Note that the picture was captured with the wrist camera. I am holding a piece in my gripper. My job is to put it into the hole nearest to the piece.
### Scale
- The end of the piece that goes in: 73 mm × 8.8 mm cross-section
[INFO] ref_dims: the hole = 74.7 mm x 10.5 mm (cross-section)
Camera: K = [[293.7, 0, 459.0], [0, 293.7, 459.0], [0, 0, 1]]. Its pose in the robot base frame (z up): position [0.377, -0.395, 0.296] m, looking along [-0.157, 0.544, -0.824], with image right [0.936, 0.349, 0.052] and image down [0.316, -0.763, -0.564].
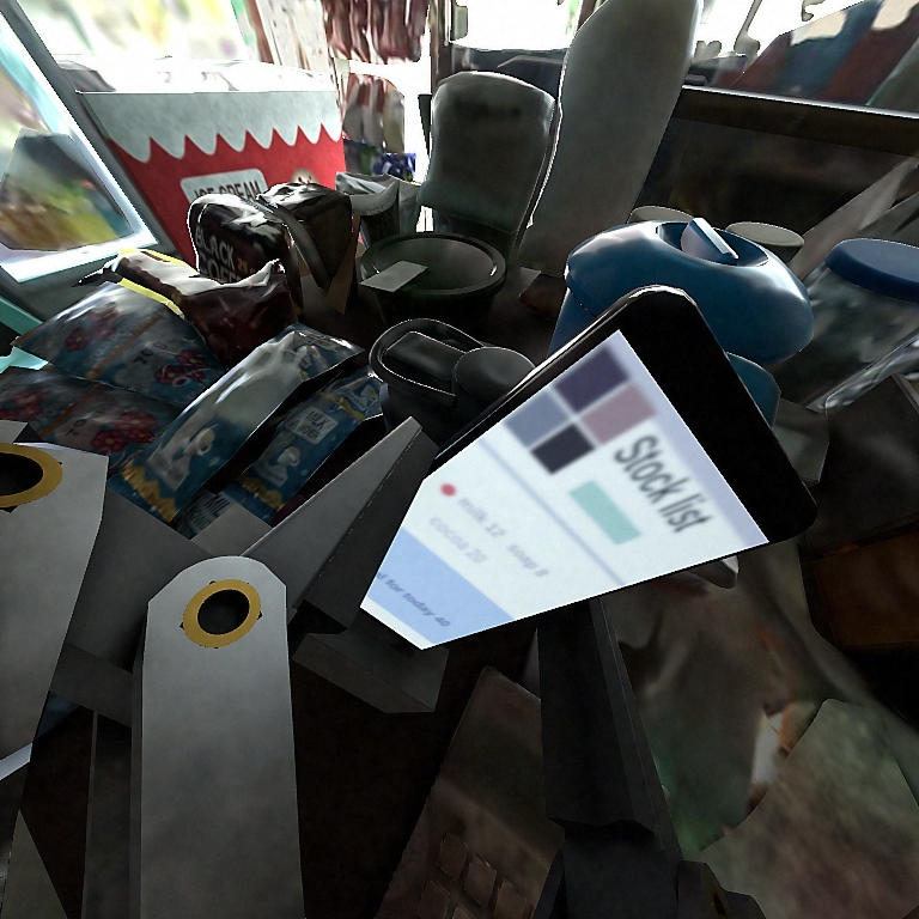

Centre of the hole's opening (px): (358, 610)
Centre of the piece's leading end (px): (365, 606)
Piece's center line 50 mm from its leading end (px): (432, 572)
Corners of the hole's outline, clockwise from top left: (300, 556), (419, 638), (412, 660), (283, 576)
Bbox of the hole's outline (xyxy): [283, 556, 419, 660]
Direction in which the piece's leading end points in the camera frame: [-0.69, 0.52, 0.50]
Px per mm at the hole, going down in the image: 2.2
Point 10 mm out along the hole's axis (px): (368, 606)
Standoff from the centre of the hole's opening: 3 mm
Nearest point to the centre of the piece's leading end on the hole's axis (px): (361, 609)
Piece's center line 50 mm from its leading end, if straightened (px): (429, 578)
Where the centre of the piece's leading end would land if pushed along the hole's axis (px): (362, 607)
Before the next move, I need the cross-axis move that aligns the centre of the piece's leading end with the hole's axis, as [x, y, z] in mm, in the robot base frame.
[-0.8, -1.7, 1.2]
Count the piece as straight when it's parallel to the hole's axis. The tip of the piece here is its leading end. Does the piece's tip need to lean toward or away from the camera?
It needs to lean away from the camera.
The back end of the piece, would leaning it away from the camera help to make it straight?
No
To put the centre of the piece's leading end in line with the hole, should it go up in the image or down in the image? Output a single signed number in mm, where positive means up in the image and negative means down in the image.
0
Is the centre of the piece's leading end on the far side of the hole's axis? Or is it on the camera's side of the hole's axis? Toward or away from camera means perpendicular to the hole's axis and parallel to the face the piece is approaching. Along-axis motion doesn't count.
Far side
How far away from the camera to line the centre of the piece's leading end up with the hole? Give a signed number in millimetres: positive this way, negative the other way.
-2
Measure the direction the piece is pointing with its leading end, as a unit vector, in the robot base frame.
[-0.56, -0.36, -0.74]
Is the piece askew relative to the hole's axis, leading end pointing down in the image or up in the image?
Down
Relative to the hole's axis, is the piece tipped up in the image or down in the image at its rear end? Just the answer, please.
Up
